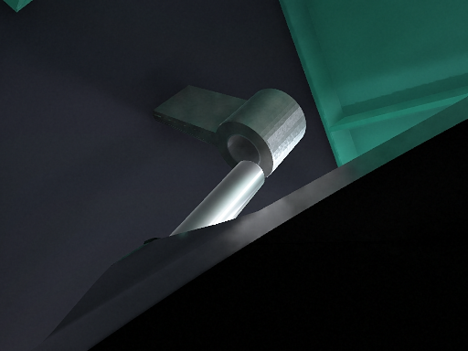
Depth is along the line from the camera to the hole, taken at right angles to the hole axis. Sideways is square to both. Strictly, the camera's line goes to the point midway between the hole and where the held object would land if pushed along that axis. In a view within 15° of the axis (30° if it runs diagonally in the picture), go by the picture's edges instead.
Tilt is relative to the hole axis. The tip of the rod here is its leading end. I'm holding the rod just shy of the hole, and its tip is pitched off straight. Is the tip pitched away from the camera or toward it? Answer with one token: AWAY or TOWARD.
AWAY

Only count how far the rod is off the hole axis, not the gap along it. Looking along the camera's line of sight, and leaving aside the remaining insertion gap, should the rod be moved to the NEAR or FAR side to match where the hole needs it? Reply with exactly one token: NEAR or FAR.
NEAR

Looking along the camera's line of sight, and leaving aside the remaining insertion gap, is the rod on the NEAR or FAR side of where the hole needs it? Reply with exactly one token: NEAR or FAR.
FAR

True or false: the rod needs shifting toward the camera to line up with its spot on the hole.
True

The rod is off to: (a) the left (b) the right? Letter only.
b
